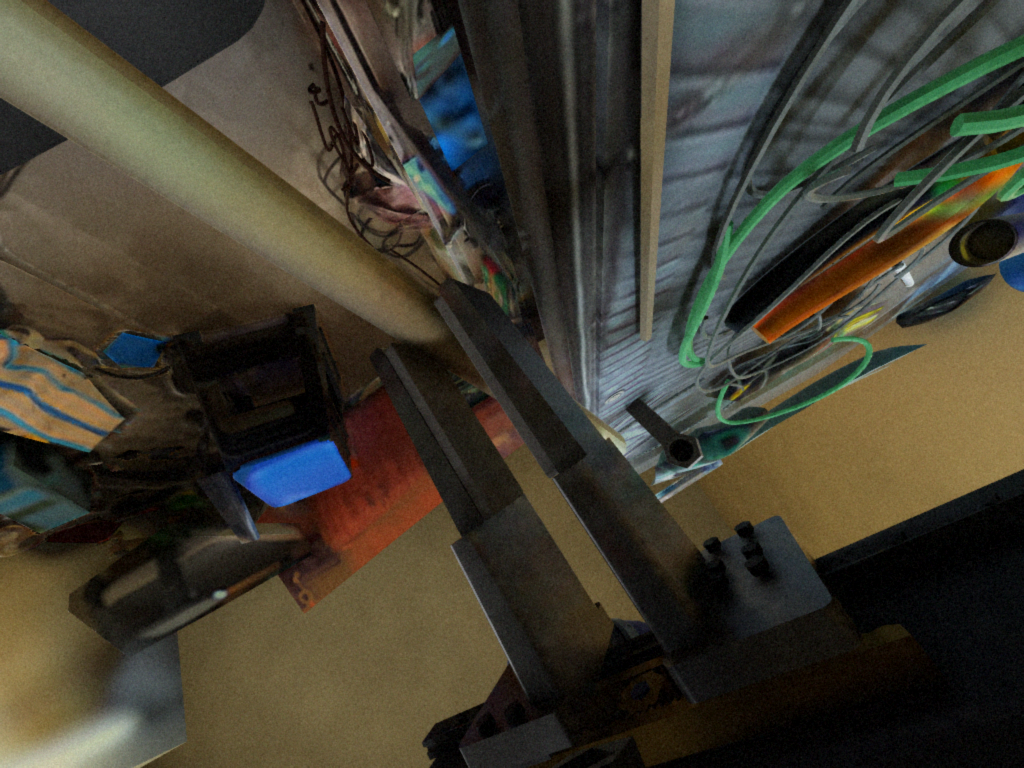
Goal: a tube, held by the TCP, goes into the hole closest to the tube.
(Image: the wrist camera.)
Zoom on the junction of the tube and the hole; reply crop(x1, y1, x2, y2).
crop(590, 370, 730, 510)
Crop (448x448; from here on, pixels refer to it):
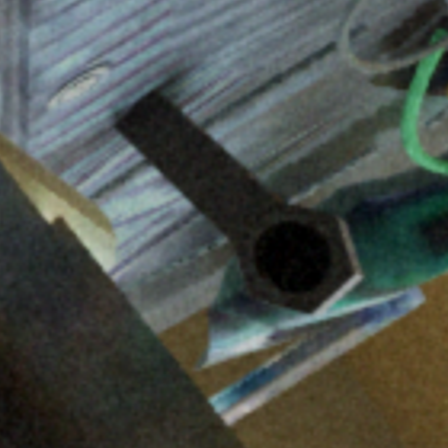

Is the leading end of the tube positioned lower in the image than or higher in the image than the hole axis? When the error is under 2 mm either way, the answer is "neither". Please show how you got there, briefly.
Leading end at [66, 252], hole at [292, 256]
Gap along the axis ≈ 135.1 mm
Pushed straight in, it lands at [227, 274]
Its miss has a component of 17.1 px toward the bottom of the picture
Scale that way ≈ 4.56 px/mm
Offset = 17.1 / 4.56 = 3.8 mm
So: Lower
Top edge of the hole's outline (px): [288, 220]
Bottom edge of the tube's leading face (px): [61, 307]
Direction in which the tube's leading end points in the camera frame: [0.63, 0.43, 0.65]
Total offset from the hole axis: 14.3 mm
